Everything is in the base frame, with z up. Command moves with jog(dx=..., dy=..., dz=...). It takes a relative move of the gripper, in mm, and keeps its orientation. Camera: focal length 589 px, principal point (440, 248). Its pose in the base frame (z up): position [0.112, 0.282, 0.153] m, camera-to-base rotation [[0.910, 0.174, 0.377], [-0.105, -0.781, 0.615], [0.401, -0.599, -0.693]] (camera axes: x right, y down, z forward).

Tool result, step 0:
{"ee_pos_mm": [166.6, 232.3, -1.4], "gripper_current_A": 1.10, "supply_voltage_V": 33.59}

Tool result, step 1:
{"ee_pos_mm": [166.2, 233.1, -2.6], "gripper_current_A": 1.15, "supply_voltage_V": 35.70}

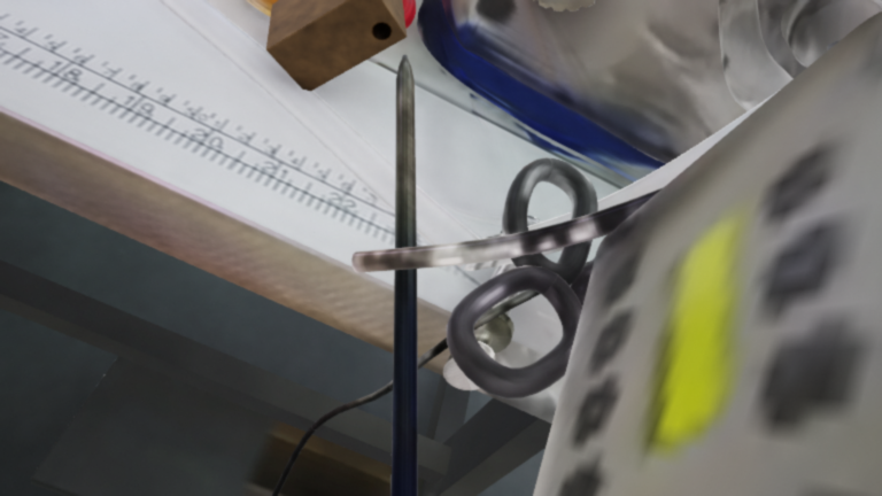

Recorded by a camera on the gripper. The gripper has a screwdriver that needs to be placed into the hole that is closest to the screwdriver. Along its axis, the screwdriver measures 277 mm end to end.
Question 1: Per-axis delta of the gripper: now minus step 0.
[-0.4, 0.8, -1.2]
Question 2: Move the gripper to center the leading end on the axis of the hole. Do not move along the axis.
jog(dx=-5.8, dy=0.0, dz=-5.6)
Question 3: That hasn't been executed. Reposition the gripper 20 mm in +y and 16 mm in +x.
jog(dx=16.0, dy=20.0, dz=0.0)
